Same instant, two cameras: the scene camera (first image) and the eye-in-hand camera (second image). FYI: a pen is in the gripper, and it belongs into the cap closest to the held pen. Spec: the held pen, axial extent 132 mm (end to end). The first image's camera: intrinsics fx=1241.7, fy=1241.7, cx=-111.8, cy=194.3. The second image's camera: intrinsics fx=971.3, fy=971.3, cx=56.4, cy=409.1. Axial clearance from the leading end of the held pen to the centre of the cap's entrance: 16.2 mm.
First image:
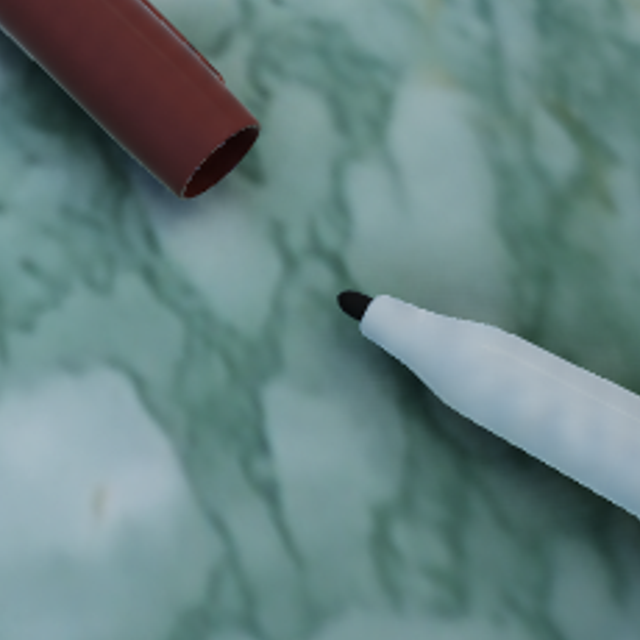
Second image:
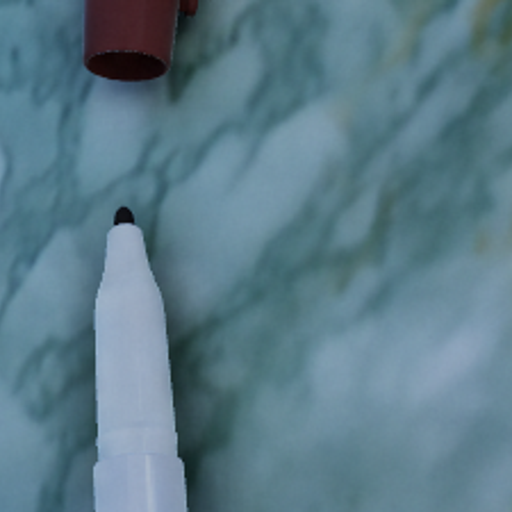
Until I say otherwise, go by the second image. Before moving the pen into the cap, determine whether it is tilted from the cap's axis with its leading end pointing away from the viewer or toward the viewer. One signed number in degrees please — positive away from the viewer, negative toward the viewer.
+18
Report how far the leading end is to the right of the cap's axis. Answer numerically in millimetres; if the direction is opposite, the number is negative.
+1
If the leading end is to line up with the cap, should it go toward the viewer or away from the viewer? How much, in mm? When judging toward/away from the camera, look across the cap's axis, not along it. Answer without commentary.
3 mm toward
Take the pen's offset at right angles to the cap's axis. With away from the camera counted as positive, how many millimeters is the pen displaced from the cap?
3 mm
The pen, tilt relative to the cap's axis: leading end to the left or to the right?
left
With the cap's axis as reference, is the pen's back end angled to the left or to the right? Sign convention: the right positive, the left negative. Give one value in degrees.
+7
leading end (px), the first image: (338, 295)
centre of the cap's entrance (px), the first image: (221, 162)
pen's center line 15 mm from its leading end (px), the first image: (493, 378)
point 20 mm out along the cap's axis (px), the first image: (375, 314)
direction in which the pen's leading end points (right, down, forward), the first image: [-0.69, -0.43, 0.57]
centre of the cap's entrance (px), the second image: (126, 66)
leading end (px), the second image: (123, 206)
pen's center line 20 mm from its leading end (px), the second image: (132, 358)
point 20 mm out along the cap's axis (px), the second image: (113, 232)
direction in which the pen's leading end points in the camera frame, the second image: [-0.03, -0.95, 0.32]
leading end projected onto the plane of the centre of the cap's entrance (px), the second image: (133, 75)
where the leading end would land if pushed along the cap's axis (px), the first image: (217, 175)
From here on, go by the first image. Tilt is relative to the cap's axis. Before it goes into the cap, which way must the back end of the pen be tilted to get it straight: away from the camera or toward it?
The back end must be tilted 9° away from the camera.
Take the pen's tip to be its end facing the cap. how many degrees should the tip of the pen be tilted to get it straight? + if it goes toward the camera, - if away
+9°
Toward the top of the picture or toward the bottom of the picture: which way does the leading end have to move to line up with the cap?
up
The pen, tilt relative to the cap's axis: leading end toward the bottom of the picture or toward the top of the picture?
down
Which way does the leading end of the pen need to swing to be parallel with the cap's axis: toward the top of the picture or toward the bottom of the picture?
up
